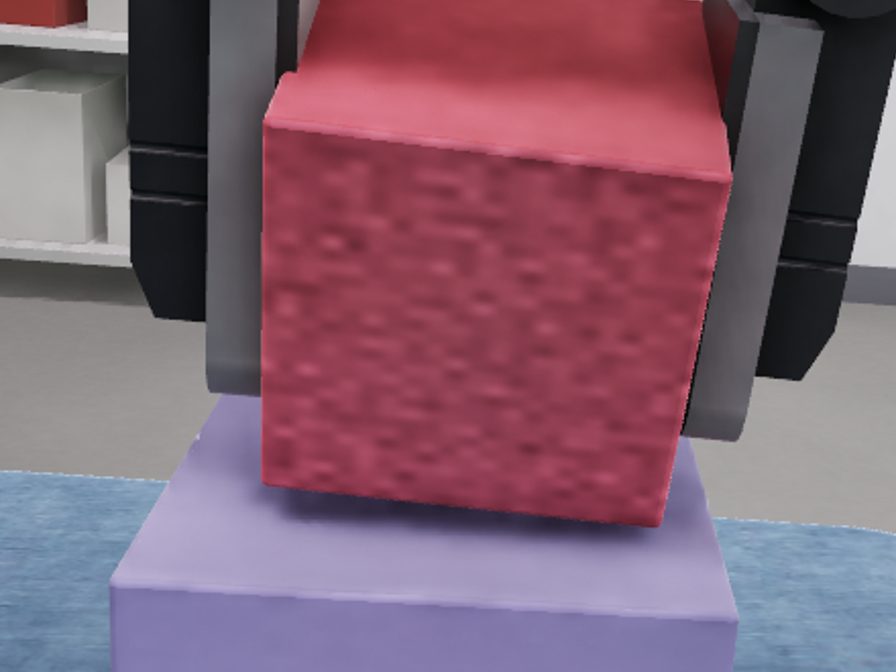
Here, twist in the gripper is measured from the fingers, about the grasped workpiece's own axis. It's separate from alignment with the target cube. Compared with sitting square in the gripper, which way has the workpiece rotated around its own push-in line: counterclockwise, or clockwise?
It has rotated clockwise, by 2 degrees.

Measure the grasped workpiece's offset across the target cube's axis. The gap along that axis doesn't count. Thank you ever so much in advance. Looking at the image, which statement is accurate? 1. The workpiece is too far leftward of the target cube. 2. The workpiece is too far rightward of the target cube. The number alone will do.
2

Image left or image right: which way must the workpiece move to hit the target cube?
Image left

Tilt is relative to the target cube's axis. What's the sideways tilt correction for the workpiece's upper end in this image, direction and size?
Left, 2°

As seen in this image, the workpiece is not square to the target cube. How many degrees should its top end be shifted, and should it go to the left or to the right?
2 degrees, to the left

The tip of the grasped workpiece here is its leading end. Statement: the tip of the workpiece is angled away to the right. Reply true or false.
false

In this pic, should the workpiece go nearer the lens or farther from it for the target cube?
Nearer

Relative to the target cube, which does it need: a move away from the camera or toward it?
toward

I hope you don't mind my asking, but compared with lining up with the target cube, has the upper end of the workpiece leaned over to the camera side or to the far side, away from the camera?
Camera side
